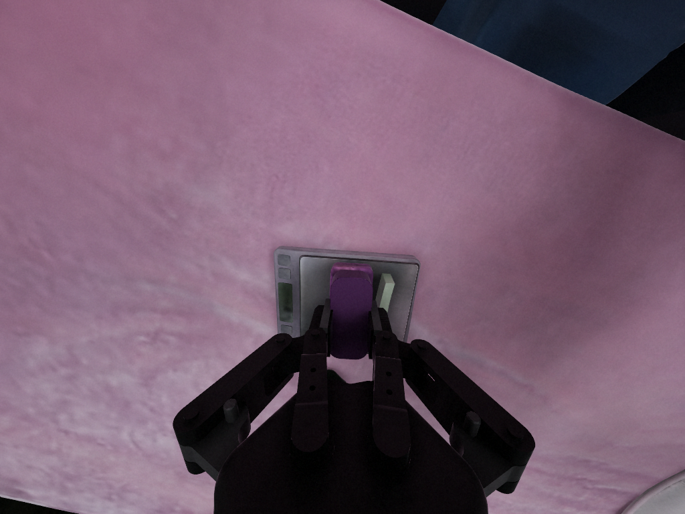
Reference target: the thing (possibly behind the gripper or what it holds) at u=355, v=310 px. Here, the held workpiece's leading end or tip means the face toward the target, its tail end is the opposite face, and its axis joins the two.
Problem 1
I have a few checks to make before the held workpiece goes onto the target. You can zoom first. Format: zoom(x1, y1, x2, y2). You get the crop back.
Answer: zoom(200, 160, 450, 410)
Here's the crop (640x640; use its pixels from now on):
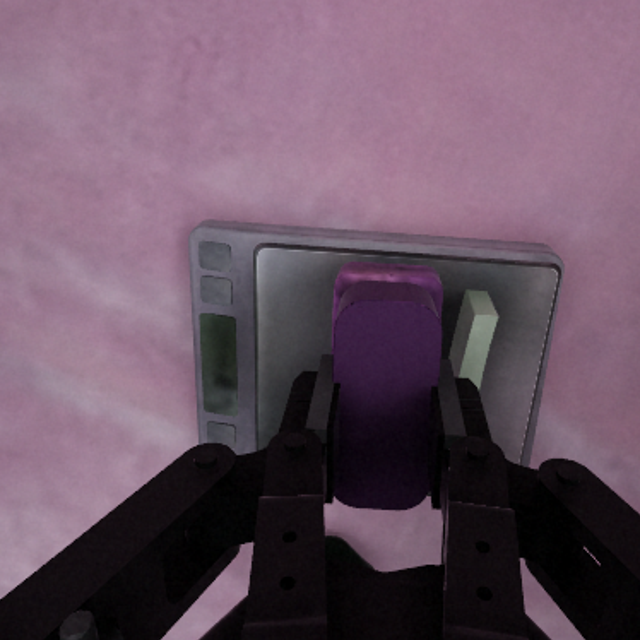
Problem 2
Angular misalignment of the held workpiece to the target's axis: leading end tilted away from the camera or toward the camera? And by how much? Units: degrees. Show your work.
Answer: If it were straight, the held workpiece would be seen about 30° from end-on
It's seen about 21° from end-on
Its tail end leans 30 - 21 = 9° toward the camera, so its leading end points away from the camera
=> Away, 9°
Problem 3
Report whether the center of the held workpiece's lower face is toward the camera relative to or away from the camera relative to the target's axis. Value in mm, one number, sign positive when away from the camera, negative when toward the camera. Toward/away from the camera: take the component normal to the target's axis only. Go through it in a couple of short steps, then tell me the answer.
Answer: Leading end at (384, 354), target at (397, 384)
Gap along the axis ≈ 7.8 mm
Pushed straight on, it lands at (383, 343)
Its miss has a component of 41.4 px toward the camera
Scale that way ≈ 2.5 px/mm
Offset = 41.4 / 2.5 = 16.6 mm
=> -16.6
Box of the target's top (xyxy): [252, 244, 565, 502]
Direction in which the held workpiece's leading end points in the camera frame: [0.03, -0.18, 0.98]
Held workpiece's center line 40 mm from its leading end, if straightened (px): (387, 430)
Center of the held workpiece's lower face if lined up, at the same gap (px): (398, 396)
